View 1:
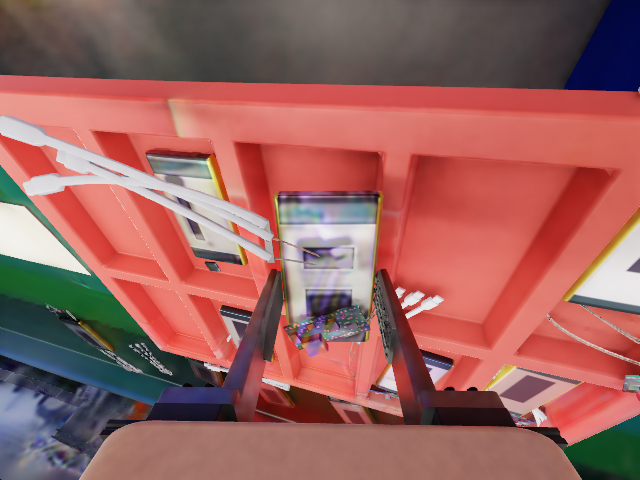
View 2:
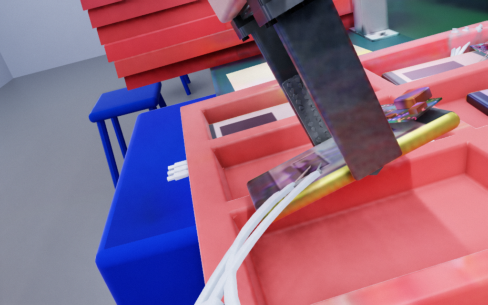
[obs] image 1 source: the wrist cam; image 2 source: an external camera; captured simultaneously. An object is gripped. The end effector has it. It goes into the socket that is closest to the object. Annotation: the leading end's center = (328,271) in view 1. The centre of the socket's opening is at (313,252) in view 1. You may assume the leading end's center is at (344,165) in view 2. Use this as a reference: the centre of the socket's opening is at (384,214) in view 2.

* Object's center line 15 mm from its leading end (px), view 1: (328,286)
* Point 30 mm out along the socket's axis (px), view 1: (301,282)
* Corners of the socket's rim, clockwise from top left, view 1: (233,140), (385,152), (365,324), (275,305)
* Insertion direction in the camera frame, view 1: [0.27, -0.66, 0.70]
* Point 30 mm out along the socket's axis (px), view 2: (381,169)
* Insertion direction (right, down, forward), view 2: [0.22, 0.86, 0.46]
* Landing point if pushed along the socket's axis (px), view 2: (349,203)
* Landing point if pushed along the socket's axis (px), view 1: (337,243)

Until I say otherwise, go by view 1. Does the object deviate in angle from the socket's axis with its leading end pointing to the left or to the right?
Left

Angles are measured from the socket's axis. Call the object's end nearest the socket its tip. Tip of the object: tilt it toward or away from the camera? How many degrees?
Toward, 15°

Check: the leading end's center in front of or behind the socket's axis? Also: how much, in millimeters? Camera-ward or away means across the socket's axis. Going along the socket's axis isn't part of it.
17.6 mm in front

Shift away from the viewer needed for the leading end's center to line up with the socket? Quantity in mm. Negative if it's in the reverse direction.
+17.6

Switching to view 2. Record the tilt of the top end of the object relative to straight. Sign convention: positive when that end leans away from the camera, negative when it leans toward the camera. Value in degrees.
9°

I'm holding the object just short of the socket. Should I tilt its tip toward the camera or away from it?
Away from the camera.
